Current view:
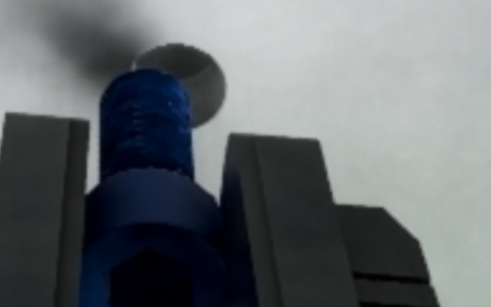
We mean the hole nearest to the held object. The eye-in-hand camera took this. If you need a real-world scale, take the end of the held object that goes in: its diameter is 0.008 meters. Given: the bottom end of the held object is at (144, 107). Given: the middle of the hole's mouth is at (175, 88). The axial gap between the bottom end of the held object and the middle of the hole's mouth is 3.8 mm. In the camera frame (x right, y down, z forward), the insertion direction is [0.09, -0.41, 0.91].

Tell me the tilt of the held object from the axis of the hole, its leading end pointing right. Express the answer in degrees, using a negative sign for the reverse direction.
0

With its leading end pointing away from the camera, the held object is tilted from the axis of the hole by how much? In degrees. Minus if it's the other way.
1

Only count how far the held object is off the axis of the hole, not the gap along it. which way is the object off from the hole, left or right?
left

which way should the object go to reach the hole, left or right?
right
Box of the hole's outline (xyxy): [125, 46, 224, 130]
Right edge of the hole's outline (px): (225, 87)
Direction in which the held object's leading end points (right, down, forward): [0.08, -0.40, 0.91]
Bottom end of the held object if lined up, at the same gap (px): (176, 110)
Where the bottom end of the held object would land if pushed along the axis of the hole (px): (144, 86)
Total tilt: 1°
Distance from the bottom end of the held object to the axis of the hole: 3 mm
